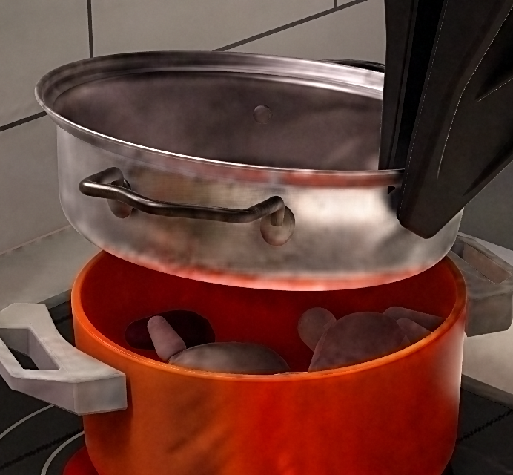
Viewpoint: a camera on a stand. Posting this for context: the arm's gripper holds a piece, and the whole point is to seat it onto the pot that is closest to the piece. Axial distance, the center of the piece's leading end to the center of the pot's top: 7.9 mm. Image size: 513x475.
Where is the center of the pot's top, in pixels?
(269, 286)
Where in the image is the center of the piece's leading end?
(255, 235)
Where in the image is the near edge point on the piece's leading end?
(258, 295)
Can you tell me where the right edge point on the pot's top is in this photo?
(467, 283)
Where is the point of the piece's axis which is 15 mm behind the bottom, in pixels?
(262, 168)
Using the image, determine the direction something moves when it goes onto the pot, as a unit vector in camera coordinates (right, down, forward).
[0.00, 0.91, 0.41]
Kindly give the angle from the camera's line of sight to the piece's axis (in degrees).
73
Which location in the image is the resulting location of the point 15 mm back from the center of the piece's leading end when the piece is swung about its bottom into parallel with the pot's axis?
(254, 170)
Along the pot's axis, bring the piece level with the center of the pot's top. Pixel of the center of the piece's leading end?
(255, 269)
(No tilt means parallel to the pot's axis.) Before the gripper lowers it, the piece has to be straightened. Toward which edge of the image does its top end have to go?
Left
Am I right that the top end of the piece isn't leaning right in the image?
No
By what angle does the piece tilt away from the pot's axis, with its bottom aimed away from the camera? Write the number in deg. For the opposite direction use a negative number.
-7
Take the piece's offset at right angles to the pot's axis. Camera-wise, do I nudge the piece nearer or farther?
nearer
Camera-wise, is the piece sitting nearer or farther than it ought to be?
farther
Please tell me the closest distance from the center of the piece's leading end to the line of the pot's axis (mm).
9.0
